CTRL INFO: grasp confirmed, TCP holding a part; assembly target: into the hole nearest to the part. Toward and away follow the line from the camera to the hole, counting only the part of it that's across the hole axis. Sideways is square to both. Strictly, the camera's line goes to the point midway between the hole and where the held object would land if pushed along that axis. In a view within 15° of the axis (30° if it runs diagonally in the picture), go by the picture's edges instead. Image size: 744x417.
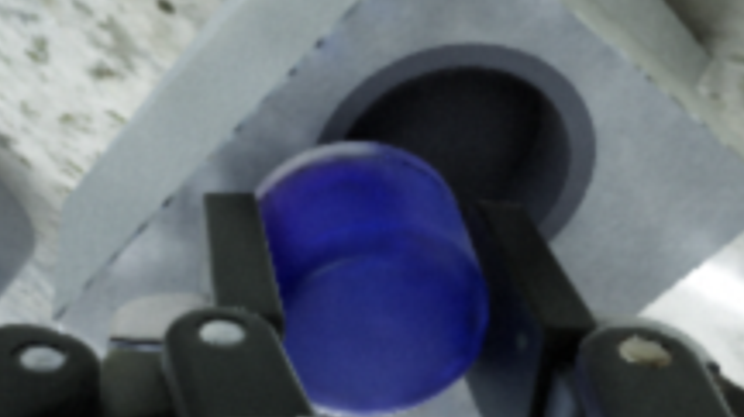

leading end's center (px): (347, 237)
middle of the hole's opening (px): (450, 172)
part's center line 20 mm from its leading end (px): (368, 320)
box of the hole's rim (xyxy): [333, 67, 570, 267]
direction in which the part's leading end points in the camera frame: [0.05, -0.52, 0.85]
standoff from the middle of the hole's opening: 3.5 mm
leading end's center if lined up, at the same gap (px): (456, 185)
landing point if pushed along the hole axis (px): (343, 224)

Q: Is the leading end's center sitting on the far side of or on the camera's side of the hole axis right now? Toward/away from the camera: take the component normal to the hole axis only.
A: far side

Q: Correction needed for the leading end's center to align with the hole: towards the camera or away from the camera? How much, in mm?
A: towards, 2.7 mm

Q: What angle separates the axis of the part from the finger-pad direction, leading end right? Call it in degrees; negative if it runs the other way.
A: 0
